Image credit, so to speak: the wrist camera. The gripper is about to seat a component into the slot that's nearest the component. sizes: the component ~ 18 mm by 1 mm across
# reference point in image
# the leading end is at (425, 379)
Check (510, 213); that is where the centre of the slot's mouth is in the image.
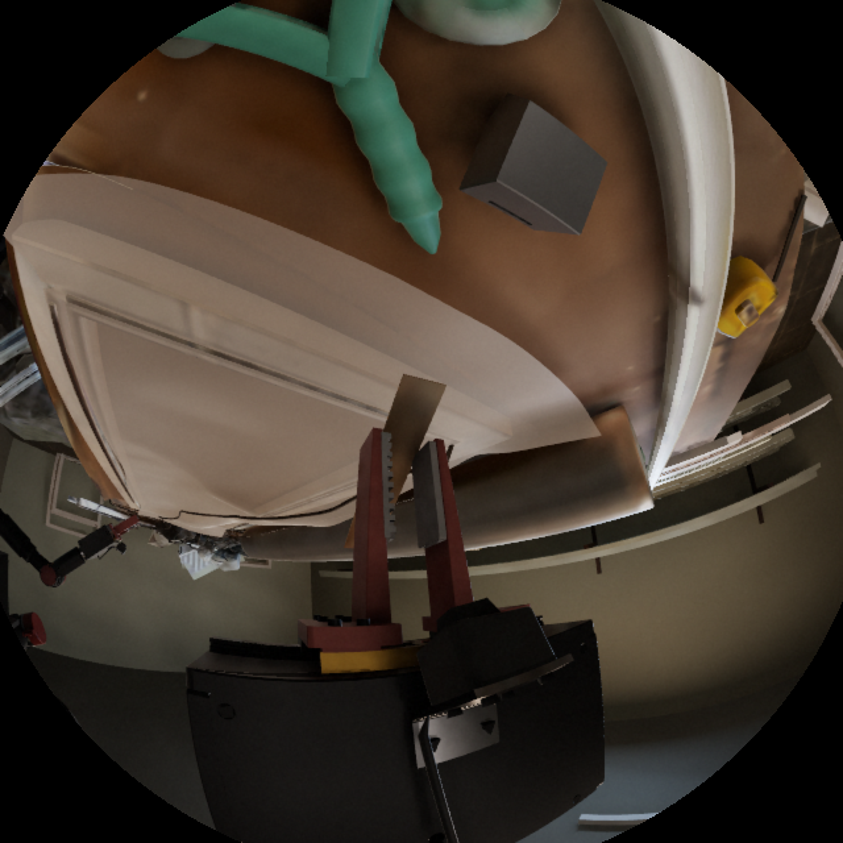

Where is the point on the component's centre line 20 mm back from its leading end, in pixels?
(408, 423)
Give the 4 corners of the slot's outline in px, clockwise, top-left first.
(487, 201), (491, 200), (533, 224), (528, 224)
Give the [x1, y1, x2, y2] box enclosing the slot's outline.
[487, 200, 533, 224]
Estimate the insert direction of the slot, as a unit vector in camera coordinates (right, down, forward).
[0.34, -0.83, -0.44]
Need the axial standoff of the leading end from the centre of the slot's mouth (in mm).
72.2
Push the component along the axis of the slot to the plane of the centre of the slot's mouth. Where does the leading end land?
(497, 200)
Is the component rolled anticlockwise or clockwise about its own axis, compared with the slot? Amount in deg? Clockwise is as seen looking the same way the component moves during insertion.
3° anticlockwise
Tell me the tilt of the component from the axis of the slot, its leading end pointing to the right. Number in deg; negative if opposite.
0
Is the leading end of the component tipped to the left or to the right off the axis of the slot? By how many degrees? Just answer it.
0°
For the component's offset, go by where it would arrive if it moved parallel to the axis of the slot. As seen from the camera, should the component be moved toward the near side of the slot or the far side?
far
